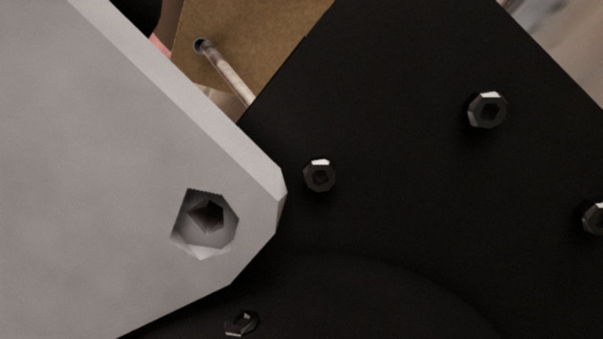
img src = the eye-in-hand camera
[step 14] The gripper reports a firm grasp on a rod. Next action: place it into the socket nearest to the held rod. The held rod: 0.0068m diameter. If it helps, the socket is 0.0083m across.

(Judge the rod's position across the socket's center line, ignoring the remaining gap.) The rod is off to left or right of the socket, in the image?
Right
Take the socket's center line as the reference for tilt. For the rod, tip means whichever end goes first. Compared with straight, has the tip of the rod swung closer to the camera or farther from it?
closer
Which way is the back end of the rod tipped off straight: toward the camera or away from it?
The back end is tipped away from the camera.
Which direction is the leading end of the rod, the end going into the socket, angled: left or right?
left
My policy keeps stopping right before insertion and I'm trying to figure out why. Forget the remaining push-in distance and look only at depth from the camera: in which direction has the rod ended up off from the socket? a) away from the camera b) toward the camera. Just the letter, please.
b
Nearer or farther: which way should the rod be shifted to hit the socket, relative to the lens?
Farther
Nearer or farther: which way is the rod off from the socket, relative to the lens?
Nearer
